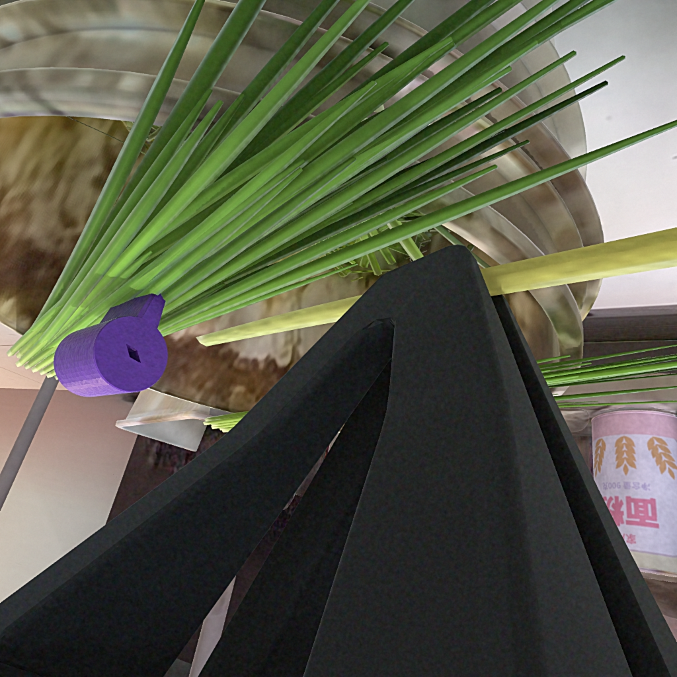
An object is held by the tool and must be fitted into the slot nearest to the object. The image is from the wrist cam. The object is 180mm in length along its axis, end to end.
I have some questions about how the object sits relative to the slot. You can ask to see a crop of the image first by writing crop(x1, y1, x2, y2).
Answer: crop(70, 220, 310, 460)
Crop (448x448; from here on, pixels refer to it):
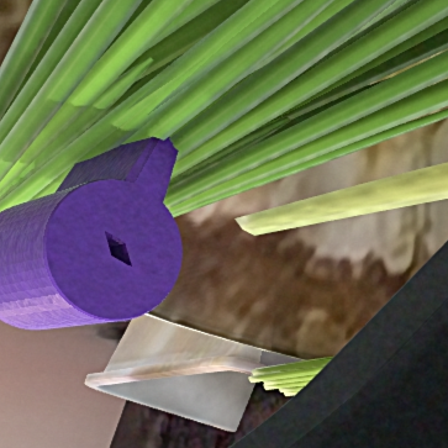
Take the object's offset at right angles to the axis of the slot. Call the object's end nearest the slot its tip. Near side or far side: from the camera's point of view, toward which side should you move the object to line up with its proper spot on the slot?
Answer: Near side
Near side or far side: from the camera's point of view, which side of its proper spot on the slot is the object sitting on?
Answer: Far side
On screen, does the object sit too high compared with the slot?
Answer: No
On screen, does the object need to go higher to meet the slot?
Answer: Yes
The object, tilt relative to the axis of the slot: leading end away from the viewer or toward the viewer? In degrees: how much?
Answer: away, 11°
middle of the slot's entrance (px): [118, 248]
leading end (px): [242, 227]
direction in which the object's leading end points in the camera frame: [-0.63, 0.08, 0.77]
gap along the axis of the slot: 32.4 mm
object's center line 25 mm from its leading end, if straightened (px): [349, 205]
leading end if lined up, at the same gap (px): [224, 226]
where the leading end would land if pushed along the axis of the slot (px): [135, 249]
